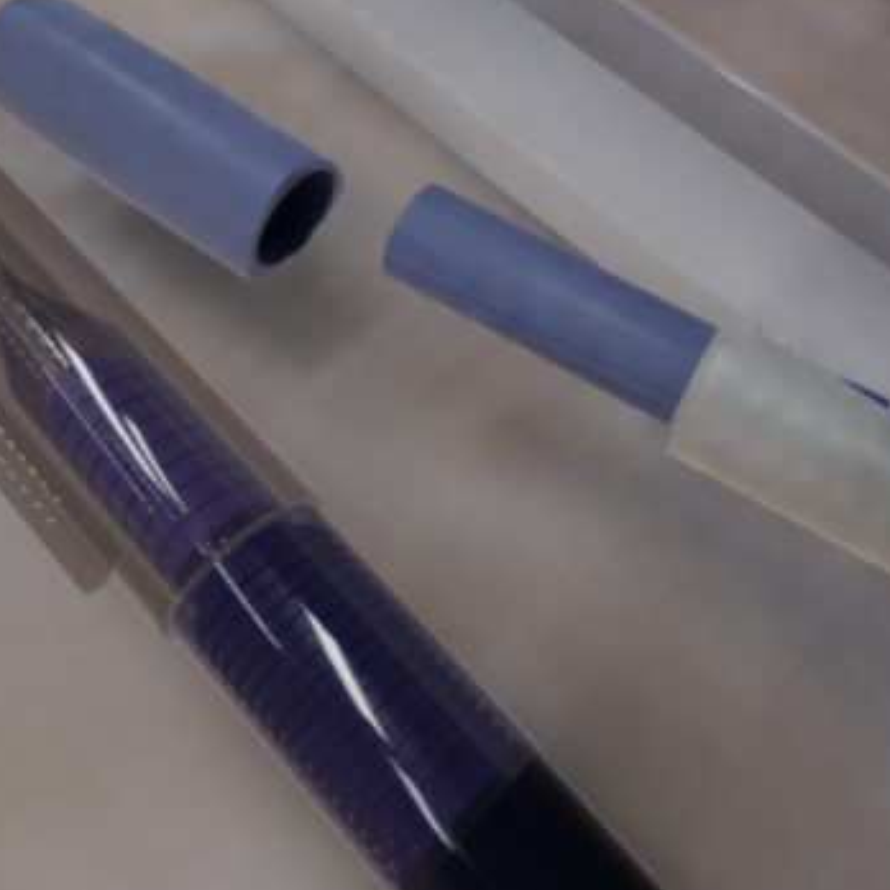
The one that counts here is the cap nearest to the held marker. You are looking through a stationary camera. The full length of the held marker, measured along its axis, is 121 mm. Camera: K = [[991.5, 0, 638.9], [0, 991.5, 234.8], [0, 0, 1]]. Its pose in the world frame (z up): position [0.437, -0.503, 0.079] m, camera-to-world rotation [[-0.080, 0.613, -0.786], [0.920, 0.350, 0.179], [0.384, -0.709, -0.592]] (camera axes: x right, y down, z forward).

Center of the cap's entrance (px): (296, 217)
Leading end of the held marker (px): (413, 230)
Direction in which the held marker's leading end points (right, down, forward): [-0.88, -0.44, 0.15]
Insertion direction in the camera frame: [-0.84, -0.53, 0.09]
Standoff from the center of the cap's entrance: 10 mm
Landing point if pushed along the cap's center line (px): (321, 172)
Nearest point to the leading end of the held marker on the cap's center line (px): (387, 276)
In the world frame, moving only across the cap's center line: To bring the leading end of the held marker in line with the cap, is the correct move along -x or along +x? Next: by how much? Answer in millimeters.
2 mm +x
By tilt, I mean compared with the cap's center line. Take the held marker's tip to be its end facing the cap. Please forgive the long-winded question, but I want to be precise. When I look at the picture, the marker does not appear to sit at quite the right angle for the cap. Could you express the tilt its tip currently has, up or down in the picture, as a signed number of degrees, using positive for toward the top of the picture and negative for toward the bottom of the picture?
-5°
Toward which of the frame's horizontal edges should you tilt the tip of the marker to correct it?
Toward the top edge
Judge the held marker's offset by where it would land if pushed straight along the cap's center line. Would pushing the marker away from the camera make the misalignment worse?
No
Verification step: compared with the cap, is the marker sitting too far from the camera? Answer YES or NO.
NO
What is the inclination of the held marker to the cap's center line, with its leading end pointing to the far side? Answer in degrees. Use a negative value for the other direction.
4
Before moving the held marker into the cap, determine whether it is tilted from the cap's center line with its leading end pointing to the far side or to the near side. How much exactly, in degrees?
4° to the far side
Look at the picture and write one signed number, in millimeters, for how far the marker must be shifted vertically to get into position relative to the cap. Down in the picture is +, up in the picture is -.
+4 mm
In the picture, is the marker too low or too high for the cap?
It's too high in the picture.
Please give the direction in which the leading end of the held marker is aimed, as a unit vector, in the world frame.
[-0.32, -0.94, -0.11]
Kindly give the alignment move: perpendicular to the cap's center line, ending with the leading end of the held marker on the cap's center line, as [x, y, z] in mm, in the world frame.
[2.1, -0.7, -4.1]
